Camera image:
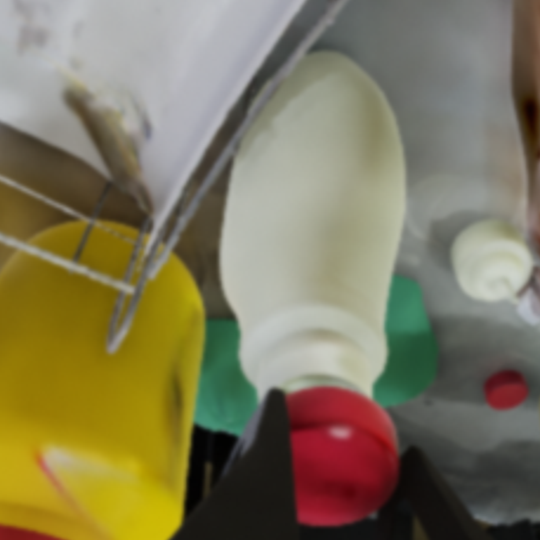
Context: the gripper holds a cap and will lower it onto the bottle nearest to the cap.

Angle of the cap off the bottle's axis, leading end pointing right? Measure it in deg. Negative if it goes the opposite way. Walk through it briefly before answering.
Leading end at (325, 443)
10 mm back along its center line: (325, 469)
If it were straight, that would be at (326, 474)
The difference has a component of 1.1 px left
At about 3.88 px/mm, that's 1.1 / 3.88 = 0.3 mm
Its back end leans asin(0.3 / 10) = 2° that way, so its leading end points right
So: 2
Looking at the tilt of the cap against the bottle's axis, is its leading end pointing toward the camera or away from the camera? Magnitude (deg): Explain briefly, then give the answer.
If it were straight, the cap would be seen about 54° from end-on
It's seen about 41° from end-on
Its back end leans 54 - 41 = 13° toward the camera, so its leading end points away from the camera
So: away, 13°
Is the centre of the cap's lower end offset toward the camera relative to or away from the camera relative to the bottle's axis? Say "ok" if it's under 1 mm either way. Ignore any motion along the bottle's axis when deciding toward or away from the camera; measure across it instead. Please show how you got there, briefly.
Leading end at (325, 443), bottle at (315, 414)
Gap along the axis ≈ 13.7 mm
Pushed straight on, it lands at (322, 404)
Its miss has a component of 9.4 px toward the camera
Scale that way ≈ 2.23 px/mm
Offset = 9.4 / 2.23 = 4.2 mm
So: toward
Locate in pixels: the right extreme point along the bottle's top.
(373, 411)
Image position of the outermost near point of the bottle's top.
(313, 375)
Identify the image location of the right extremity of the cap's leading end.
(396, 440)
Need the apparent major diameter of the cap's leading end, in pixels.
142 px
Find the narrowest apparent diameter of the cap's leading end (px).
107 px
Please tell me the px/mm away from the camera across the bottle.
2.2
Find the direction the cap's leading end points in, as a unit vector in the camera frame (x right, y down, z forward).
[-0.03, -0.58, 0.81]
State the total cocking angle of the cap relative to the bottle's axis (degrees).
12°
